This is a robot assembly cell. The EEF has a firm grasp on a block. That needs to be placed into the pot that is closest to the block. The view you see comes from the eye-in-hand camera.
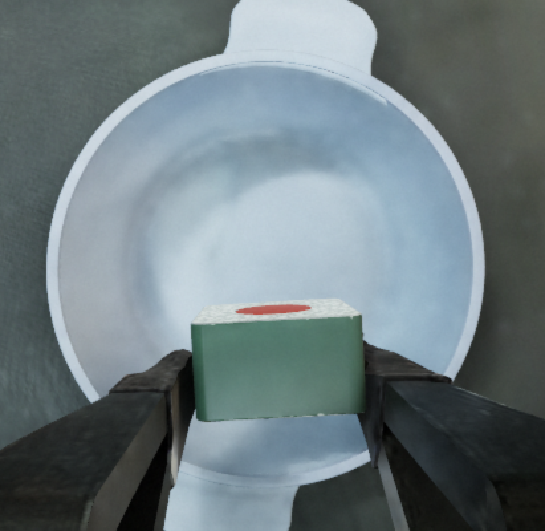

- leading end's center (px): (273, 339)
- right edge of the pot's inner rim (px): (473, 272)
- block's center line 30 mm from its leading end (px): (277, 362)
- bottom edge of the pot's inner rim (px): (264, 477)
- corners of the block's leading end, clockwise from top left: (205, 305), (337, 297), (341, 374), (210, 381)
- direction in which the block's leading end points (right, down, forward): [0.01, -0.04, 1.00]
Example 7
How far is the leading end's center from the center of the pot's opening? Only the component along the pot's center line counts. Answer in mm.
Can't tell exactly from nearly end-on: probably 0 to 15 mm. A side view would help.
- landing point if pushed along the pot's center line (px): (273, 338)
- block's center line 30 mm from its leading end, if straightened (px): (278, 363)
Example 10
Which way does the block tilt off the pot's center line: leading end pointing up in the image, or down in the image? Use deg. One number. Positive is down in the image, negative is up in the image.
+0.5
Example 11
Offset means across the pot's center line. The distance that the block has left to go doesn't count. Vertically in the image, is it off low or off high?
Low
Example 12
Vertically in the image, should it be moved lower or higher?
Higher
